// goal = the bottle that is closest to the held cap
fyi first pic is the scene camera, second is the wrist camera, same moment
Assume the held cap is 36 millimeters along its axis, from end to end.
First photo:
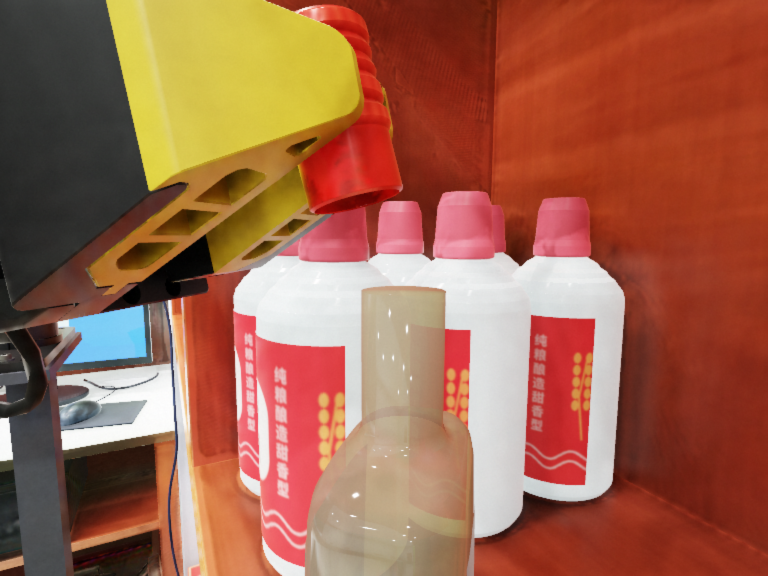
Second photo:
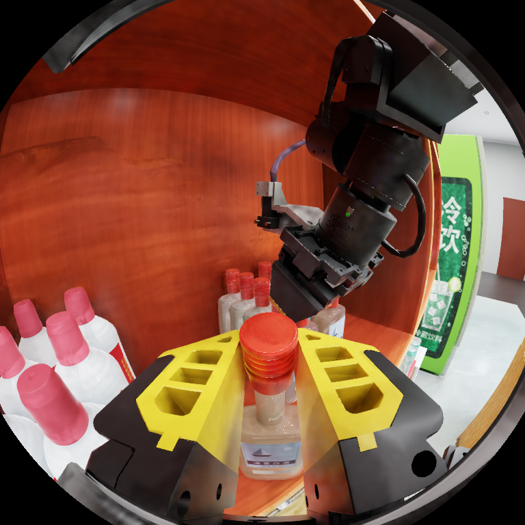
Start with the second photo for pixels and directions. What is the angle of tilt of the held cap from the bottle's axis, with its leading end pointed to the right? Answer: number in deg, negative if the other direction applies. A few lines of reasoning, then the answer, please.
Leading end at (270, 377)
30 mm back along its center line: (269, 341)
If it were straight, that would be at (269, 328)
The difference has a component of 0.5 px to the left
At about 2.45 px/mm, that's 0.5 / 2.45 = 0.2 mm
Its top leans asin(0.2 / 30) = 0° that way
=> 0
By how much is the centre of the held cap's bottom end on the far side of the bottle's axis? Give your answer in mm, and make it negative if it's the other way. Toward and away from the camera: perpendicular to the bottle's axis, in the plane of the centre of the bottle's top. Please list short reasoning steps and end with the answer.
The second photo: leading end at (270, 377), bottle at (269, 387)
The first photo: leading end at (357, 202), bottle at (403, 290)
Let g be the gap along the axis, d the offset away from the second photo's camera, and s the offset to the right in the second photo
s ≈ 0.5 mm
In the second photo it looks 4.9 mm out along the axis: 0.66 g + 0.75 d = 4.9
In the first photo it looks 19.1 mm out along the axis: 0.99 g - 0.02 d - 0.12 s = 19.1
Solving: g = 19.1 mm, d = -10.3 mm
=> -10.3
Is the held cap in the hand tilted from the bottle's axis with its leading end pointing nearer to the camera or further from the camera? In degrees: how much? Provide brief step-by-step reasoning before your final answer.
If it were straight, the held cap would be seen about 44° from end-on
It's seen about 29° from end-on
Its top leans 44 - 29 = 15° nearer to the camera, so its leading end points further from the camera
=> 15° further
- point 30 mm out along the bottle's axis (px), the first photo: (404, 148)
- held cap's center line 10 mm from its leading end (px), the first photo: (345, 157)
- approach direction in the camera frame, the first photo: [0.00, 0.99, 0.12]
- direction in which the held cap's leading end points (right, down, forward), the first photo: [0.25, 0.97, 0.05]
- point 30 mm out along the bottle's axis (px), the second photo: (268, 349)
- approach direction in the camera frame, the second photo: [0.04, 0.97, 0.24]
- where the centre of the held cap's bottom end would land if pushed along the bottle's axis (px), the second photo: (271, 400)
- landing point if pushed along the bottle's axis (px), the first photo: (357, 289)
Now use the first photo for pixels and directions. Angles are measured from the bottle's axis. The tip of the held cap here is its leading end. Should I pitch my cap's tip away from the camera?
Yes.
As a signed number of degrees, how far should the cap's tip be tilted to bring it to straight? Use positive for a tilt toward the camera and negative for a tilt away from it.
-4°
